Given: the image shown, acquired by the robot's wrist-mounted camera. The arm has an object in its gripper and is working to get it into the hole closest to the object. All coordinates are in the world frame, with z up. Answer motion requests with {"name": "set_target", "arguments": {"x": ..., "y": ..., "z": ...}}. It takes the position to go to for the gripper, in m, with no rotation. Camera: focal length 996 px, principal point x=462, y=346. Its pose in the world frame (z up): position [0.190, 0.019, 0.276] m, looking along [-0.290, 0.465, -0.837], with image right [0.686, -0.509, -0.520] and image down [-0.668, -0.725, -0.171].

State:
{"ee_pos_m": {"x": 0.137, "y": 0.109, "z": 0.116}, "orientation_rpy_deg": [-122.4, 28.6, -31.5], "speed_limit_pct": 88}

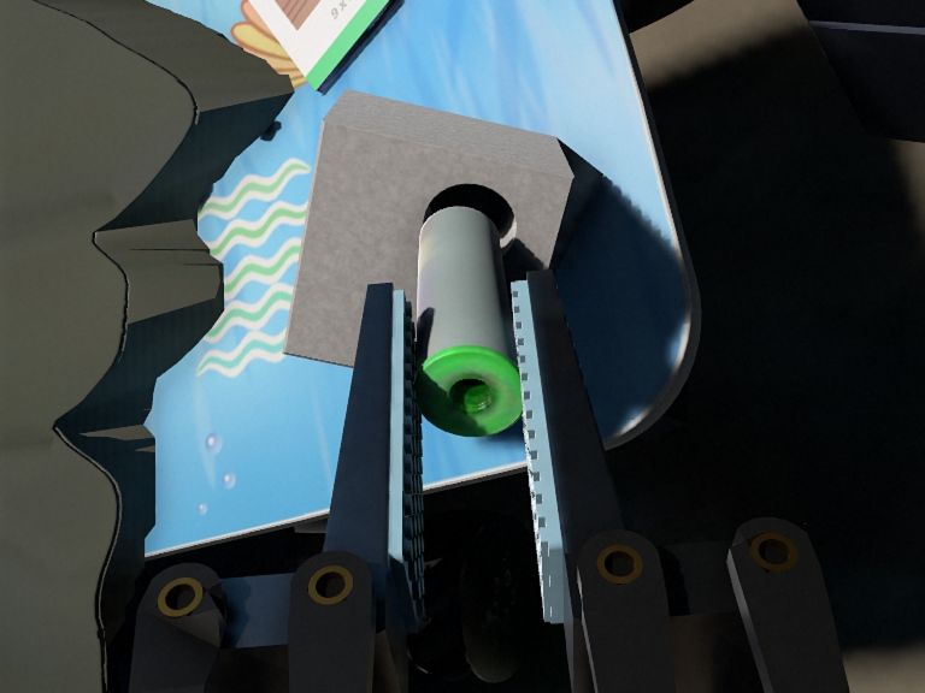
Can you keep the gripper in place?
{"name": "set_target", "arguments": {"x": 0.137, "y": 0.109, "z": 0.116}}
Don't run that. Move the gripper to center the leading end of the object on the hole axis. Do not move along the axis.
{"name": "set_target", "arguments": {"x": 0.140, "y": 0.109, "z": 0.116}}
